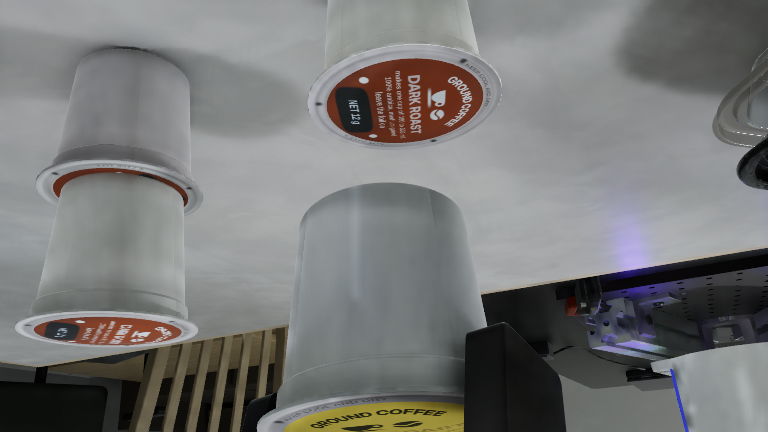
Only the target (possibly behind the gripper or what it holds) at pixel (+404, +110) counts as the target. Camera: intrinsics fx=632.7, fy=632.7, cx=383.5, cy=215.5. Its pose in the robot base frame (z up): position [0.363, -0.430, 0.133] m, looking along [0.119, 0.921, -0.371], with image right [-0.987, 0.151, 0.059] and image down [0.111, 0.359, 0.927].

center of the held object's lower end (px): (382, 225)
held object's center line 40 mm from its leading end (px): (391, 404)
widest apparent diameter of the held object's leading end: 165 px
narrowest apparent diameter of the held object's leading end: 83 px
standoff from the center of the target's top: 36 mm
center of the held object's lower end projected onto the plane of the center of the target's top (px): (373, 91)

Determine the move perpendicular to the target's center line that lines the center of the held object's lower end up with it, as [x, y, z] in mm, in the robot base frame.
[-6.4, 10.4, 0.0]

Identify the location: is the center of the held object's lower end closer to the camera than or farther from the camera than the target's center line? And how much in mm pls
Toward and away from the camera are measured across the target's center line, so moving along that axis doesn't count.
closer, 10 mm

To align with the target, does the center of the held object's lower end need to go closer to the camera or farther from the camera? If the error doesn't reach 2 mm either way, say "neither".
farther

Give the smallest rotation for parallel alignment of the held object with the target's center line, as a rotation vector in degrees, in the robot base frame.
[-9, 1, 0]

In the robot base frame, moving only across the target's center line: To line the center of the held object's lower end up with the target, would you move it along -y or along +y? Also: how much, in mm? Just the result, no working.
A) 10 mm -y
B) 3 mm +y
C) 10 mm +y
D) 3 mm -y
C

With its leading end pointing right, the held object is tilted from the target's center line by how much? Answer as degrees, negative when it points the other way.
0

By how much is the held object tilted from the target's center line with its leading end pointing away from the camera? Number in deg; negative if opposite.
+9

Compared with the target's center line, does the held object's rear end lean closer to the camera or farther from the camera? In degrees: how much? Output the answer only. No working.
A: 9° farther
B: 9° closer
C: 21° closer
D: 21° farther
B

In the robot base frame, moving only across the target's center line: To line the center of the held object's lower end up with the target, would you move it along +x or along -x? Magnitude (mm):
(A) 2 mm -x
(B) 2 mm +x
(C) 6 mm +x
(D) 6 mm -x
D

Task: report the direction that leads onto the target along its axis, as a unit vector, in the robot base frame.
[0.00, 0.00, -1.00]

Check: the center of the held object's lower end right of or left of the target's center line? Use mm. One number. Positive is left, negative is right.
+7

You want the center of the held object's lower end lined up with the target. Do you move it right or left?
right
